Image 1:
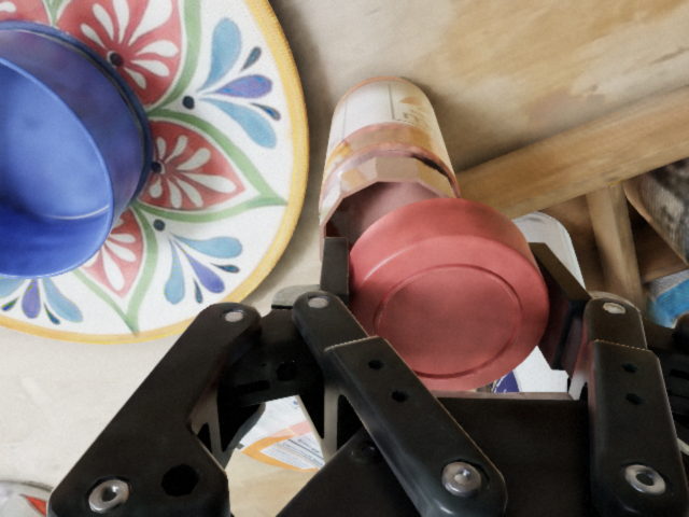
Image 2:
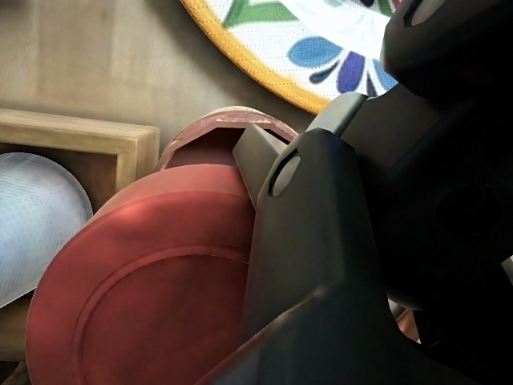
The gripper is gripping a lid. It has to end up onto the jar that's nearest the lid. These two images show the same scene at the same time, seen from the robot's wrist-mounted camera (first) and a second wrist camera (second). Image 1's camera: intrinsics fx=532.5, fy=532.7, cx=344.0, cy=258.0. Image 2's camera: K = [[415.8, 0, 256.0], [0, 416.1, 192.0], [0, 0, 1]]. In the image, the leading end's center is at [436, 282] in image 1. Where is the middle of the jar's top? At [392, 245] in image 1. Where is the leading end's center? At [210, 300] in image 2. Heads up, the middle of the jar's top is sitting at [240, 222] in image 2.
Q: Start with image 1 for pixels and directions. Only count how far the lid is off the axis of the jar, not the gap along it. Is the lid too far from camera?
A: Yes
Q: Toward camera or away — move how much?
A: 2.9 mm toward the camera.
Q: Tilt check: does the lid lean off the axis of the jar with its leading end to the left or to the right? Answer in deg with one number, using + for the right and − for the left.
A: -1
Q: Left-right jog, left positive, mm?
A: 11.6 mm
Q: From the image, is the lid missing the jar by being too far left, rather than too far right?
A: No
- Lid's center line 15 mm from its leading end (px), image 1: [444, 314]
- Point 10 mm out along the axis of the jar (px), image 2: [241, 236]
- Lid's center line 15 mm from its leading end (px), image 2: [204, 346]
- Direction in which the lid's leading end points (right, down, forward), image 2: [-0.04, -0.25, 0.97]
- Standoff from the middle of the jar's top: 20.1 mm
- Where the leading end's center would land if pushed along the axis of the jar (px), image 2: [214, 261]
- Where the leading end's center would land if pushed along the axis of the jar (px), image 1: [428, 247]
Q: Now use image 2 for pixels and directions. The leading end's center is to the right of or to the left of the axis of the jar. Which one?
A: Left
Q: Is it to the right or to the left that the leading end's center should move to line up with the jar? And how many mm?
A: 6.1 mm right
